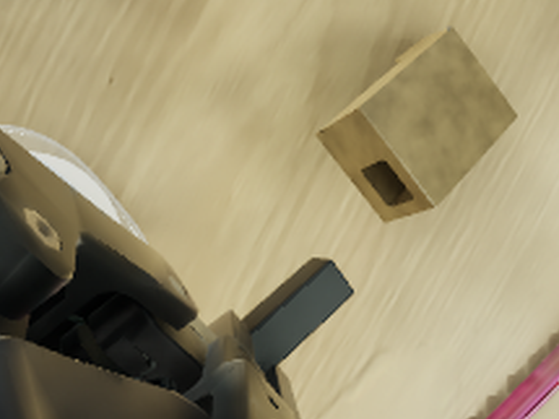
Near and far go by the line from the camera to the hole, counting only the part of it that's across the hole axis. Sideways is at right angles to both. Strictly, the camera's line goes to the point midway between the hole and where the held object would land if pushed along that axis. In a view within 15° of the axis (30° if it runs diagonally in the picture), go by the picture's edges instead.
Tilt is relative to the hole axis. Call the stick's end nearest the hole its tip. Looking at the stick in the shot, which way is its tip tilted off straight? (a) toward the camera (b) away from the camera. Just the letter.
a

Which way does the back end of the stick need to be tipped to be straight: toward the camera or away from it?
The back end needs to be tipped toward the camera.

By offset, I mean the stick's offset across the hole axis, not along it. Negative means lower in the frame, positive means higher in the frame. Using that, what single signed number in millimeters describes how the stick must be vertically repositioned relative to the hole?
+6.8 mm

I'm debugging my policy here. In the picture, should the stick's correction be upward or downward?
Upward
